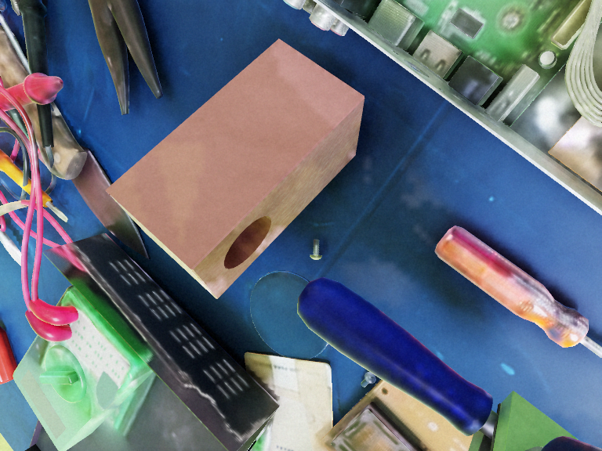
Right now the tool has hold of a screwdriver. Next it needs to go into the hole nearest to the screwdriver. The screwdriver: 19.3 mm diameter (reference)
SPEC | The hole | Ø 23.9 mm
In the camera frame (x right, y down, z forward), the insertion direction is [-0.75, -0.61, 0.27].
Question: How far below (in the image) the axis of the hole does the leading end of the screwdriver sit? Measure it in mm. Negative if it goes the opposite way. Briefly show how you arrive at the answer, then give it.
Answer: Leading end at [303, 290], hole at [248, 242]
Gap along the axis ≈ 26.4 mm
Pushed straight in, it lands at [248, 242]
Its miss has a component of 0.1 px up in the image
Scale that way ≈ 2.81 px/mm
Offset = 0.1 / 2.81 = 0.0 mm
Answer: 0.0
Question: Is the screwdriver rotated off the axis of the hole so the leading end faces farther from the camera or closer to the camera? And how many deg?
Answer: Closer, 8°
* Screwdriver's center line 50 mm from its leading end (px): [428, 379]
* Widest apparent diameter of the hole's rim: 68 px
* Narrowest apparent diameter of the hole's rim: 22 px
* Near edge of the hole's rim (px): [239, 235]
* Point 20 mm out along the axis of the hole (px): [289, 278]
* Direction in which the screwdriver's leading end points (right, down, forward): [-0.81, -0.57, 0.13]
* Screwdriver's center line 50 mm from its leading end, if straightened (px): [423, 393]
